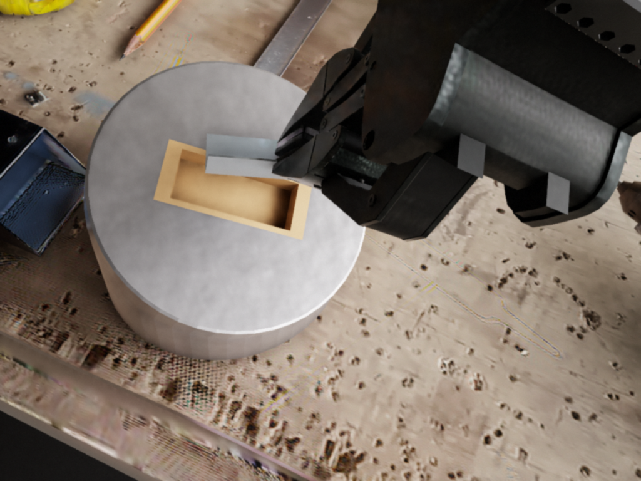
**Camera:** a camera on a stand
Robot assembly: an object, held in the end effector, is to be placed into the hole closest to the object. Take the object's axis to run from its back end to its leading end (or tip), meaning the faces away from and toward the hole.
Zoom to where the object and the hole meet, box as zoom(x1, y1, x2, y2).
zoom(100, 20, 390, 310)
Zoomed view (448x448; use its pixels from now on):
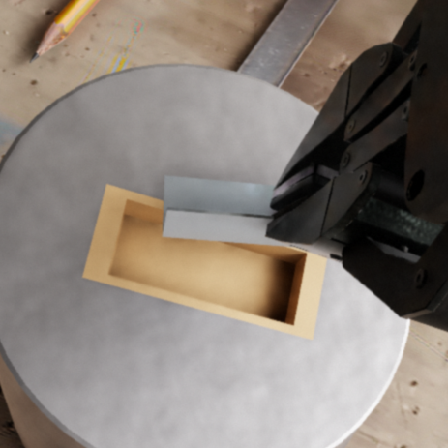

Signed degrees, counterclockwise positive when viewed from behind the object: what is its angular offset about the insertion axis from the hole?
+10

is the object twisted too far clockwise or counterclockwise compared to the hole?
counterclockwise

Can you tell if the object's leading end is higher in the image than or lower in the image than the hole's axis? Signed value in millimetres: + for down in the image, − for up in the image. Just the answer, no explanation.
-9.6

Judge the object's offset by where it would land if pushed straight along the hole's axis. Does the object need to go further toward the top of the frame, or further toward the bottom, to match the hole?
Further toward the bottom

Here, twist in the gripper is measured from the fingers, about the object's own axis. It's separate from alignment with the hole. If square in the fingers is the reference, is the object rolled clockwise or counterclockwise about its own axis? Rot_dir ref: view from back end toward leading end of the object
Counterclockwise

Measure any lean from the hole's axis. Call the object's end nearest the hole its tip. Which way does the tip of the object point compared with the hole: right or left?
Right

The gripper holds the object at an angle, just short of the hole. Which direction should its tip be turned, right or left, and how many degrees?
Left, 7 degrees

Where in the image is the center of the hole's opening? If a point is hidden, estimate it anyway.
(211, 263)

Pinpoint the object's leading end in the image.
(252, 214)

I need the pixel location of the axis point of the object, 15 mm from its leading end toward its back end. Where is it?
(262, 190)

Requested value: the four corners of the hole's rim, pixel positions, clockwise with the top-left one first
(126, 199), (307, 253), (293, 325), (107, 274)

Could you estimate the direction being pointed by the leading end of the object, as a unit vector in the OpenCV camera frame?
[-0.24, 0.29, 0.93]

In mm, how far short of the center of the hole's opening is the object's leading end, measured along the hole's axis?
15.4 mm

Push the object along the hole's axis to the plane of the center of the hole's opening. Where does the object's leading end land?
(237, 234)

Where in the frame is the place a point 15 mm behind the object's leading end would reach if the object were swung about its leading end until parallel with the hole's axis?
(269, 192)
